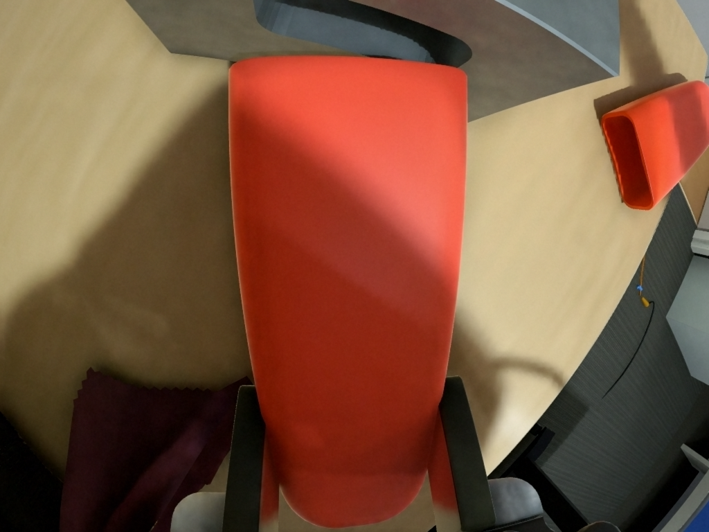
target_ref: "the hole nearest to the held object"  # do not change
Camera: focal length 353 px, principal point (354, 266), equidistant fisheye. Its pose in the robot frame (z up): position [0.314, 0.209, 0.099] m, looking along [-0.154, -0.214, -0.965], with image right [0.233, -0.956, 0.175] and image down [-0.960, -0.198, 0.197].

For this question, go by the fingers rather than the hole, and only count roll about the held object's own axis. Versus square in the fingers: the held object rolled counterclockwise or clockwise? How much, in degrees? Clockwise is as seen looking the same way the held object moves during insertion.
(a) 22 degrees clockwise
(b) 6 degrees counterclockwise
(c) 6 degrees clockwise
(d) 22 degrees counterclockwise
c
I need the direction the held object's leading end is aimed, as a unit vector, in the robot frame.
[0.96, 0.25, 0.08]
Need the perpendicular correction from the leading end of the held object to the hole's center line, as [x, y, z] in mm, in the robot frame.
[0.0, -0.3, -3.4]
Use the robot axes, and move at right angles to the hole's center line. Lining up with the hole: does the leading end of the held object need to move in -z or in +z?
-z
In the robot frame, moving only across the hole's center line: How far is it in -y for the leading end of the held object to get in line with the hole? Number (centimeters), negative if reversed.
0.03
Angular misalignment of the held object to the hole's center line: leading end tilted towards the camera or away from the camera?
Towards
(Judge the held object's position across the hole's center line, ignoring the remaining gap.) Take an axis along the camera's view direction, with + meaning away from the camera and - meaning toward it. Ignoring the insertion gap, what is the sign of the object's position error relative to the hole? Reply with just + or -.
-
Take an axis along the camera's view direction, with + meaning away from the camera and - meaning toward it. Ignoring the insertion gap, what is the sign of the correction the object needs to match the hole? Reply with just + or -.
+
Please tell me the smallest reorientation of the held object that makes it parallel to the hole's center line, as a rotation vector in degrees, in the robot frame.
[0, 5, -15]
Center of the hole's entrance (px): (360, 32)
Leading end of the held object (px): (348, 72)
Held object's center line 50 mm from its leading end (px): (350, 322)
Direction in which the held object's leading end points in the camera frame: [0.00, -0.96, -0.28]
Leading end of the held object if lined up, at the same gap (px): (347, 78)
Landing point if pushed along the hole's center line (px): (362, 24)
